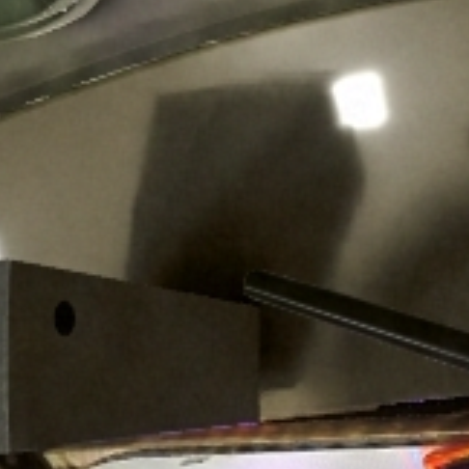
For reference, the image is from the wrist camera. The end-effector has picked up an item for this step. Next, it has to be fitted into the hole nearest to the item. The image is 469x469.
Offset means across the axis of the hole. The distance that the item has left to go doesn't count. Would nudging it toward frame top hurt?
Yes

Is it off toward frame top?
Yes

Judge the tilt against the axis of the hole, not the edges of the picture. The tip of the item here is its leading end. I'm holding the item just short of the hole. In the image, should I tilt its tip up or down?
Down

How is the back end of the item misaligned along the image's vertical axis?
Tilted down

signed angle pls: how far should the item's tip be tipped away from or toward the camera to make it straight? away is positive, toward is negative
-13°

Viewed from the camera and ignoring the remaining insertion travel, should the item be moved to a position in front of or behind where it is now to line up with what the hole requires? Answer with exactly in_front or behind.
in_front

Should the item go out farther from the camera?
No
